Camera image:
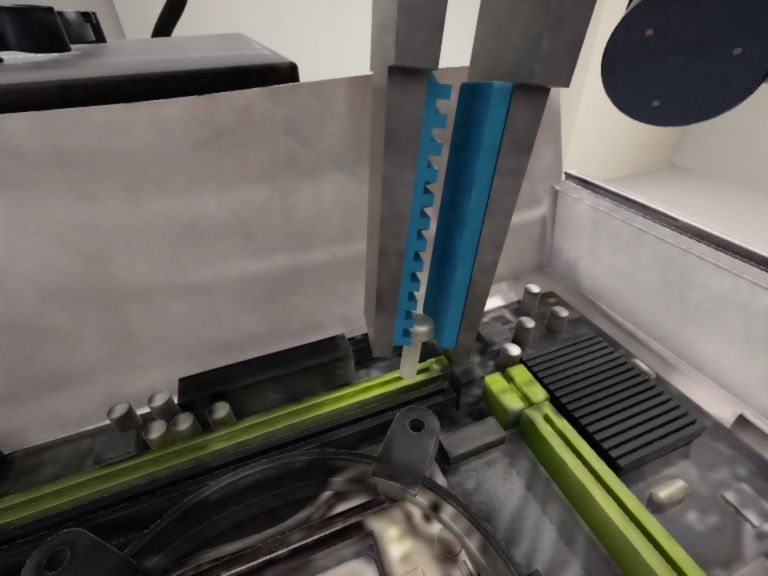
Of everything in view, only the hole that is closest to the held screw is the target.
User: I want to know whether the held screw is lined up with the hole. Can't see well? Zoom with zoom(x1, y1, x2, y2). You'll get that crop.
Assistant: zoom(320, 300, 490, 470)
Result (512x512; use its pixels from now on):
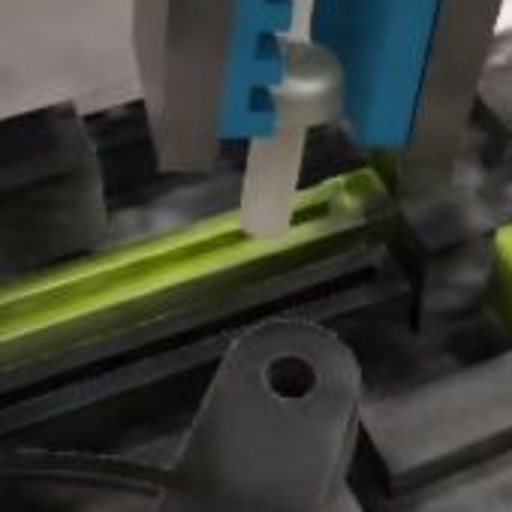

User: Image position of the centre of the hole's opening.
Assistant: (290, 376)

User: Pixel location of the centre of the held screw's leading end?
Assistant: (262, 227)

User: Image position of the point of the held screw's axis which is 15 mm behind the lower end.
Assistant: (290, 61)

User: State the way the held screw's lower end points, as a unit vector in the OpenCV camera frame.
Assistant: [-0.11, 0.89, 0.45]

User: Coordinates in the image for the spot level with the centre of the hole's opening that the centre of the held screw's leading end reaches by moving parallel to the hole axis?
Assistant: (261, 361)

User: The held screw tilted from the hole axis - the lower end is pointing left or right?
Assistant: Left

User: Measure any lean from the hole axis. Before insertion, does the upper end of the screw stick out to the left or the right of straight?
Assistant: right

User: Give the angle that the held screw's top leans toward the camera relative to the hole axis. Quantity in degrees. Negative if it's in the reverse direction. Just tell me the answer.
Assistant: -10

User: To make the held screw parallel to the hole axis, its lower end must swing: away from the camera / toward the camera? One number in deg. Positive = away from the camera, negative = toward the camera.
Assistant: 10

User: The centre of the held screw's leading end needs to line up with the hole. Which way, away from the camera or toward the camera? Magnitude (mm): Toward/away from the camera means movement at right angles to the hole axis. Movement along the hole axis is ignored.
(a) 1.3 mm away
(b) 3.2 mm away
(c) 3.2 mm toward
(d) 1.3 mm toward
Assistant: d

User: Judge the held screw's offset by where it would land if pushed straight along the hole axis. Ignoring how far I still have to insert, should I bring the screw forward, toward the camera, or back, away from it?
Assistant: I should bring it forward.
